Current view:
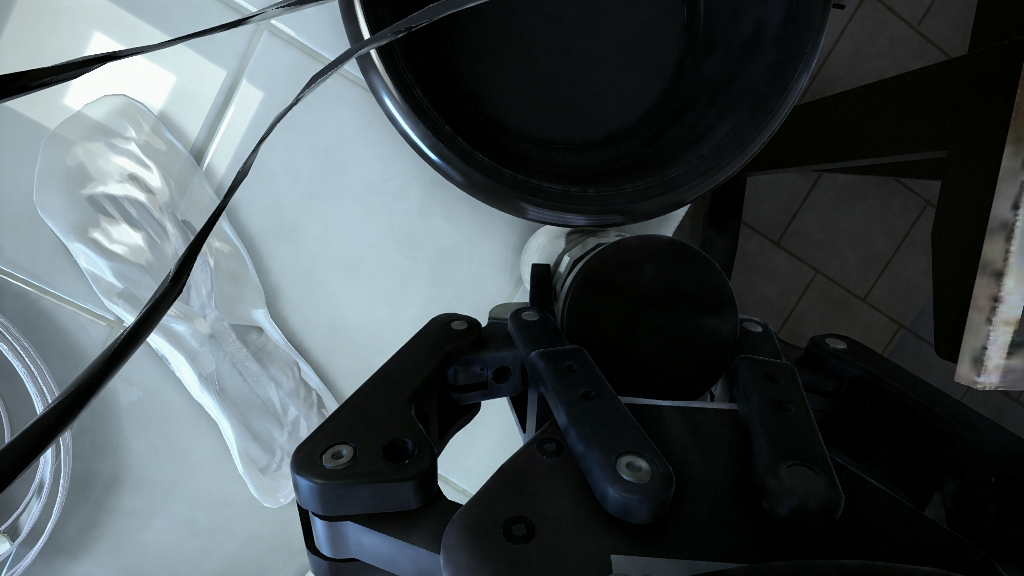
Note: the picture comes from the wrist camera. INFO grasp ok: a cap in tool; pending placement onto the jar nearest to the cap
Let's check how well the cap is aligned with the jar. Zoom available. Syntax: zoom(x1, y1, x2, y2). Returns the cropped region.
zoom(410, 130, 730, 450)
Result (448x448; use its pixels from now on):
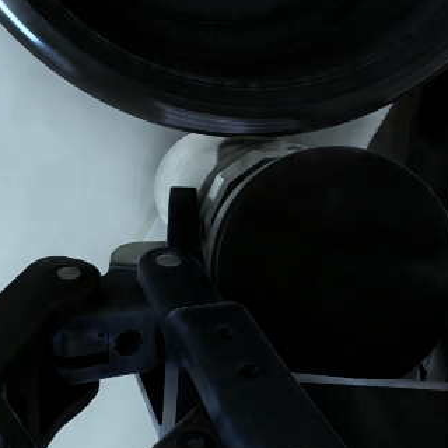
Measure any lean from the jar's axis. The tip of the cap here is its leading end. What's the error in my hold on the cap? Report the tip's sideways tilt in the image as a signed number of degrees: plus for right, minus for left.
5.1°
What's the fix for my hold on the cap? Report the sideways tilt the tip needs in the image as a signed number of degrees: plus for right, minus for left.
-5.1°
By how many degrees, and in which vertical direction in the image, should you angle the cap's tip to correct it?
9.9° up
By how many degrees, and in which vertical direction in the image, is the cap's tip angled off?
9.9° down
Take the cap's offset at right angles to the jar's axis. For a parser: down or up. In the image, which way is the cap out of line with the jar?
down
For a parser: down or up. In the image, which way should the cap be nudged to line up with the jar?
up
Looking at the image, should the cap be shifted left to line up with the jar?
No
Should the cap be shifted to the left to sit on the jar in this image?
No
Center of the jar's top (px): (287, 232)
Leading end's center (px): (320, 267)
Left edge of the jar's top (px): (203, 234)
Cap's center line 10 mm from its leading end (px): (335, 271)
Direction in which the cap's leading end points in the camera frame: [-0.01, -0.01, 1.00]
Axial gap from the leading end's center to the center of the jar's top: 24.6 mm
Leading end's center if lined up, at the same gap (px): (327, 257)
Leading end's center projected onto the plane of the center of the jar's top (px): (281, 240)
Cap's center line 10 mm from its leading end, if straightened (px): (340, 280)
